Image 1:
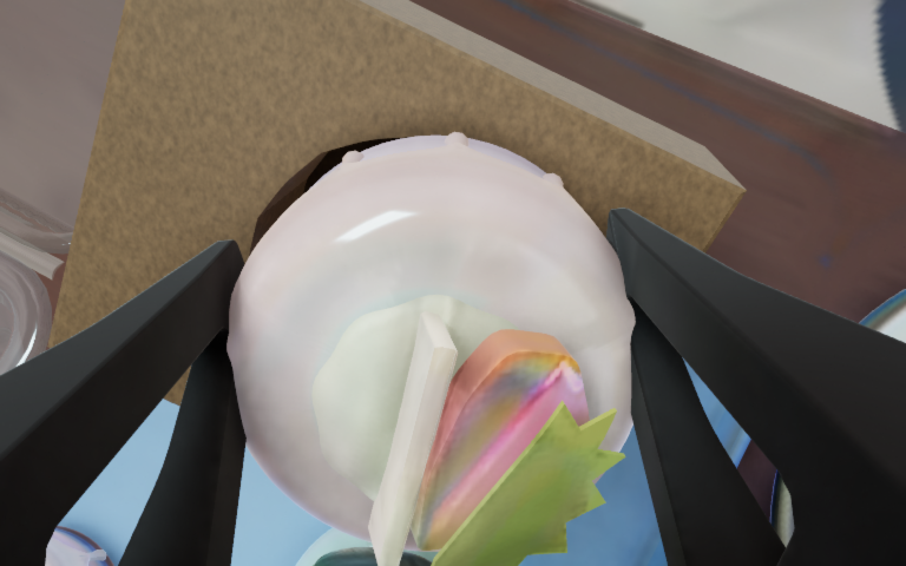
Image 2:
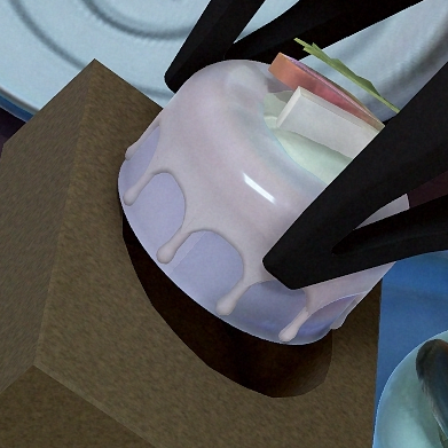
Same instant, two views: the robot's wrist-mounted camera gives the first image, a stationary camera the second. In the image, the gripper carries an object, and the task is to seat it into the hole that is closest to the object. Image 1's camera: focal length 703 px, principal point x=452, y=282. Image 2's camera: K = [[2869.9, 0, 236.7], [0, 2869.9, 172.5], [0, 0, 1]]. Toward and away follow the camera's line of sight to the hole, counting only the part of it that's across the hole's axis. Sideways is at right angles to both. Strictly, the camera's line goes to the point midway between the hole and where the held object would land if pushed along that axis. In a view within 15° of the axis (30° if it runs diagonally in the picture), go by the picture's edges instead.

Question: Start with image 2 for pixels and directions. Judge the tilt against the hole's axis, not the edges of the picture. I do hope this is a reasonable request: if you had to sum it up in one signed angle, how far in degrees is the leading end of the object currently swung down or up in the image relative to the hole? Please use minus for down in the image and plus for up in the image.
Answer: -8°

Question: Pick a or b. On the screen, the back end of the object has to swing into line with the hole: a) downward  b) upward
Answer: a

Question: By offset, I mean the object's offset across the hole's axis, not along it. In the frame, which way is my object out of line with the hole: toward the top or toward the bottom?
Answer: top

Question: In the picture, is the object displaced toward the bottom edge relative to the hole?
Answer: No
